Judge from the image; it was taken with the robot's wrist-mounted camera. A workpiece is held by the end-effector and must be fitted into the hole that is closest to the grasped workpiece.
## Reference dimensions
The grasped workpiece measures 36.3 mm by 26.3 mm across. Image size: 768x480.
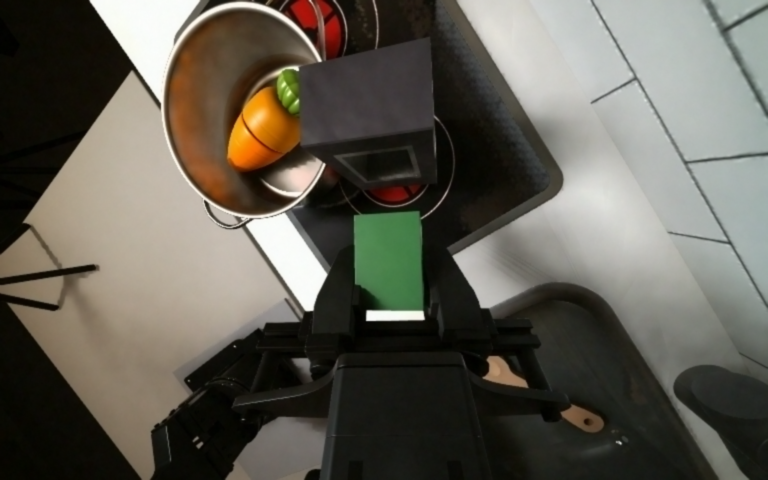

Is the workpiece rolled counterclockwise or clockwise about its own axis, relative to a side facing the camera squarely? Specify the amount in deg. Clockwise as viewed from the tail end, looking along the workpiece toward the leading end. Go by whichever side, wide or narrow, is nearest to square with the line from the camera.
counterclockwise, 7.6°

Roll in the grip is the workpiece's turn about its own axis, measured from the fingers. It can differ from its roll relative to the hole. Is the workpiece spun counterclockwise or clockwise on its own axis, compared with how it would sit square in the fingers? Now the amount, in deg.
counterclockwise, 8.4°

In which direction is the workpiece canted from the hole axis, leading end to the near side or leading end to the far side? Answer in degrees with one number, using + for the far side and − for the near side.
4.6

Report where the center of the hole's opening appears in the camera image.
[383, 168]

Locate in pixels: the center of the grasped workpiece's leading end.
[392, 221]

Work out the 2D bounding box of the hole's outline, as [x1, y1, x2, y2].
[341, 149, 416, 181]

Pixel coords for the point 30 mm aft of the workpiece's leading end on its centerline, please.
[394, 286]

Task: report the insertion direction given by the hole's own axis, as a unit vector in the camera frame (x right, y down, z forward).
[-0.04, -1.00, 0.03]

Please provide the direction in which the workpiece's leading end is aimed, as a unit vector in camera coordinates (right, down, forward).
[-0.02, -0.99, 0.11]

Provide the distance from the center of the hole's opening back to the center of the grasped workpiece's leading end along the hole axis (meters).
0.025 m

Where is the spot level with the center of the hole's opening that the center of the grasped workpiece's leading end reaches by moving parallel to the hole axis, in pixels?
[390, 167]

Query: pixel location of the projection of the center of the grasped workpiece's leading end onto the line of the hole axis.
[385, 221]
